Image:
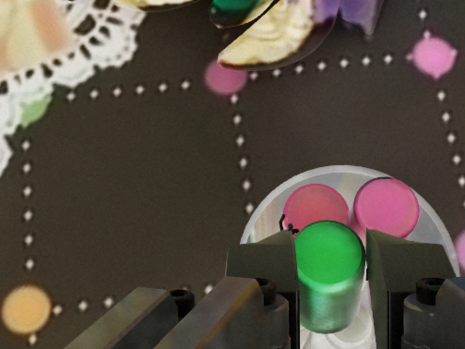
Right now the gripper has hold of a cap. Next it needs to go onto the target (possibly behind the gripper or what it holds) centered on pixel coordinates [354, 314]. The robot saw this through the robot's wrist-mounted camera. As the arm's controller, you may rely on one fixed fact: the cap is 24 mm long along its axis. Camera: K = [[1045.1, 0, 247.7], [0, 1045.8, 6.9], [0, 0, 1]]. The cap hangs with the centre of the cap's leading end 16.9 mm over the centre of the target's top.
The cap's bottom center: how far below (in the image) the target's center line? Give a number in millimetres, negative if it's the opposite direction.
0.0

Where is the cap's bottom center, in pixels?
(324, 299)

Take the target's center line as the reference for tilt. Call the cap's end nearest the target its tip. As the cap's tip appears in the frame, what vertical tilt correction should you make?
Tip tilted up

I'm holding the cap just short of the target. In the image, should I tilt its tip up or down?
Up

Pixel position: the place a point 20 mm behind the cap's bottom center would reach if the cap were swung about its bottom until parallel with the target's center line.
(333, 279)

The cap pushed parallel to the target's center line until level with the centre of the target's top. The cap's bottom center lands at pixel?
(317, 314)

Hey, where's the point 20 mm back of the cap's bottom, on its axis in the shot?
(327, 259)

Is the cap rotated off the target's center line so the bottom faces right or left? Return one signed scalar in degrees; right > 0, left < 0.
3

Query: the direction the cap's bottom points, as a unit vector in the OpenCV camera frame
[0.03, 0.64, 0.77]
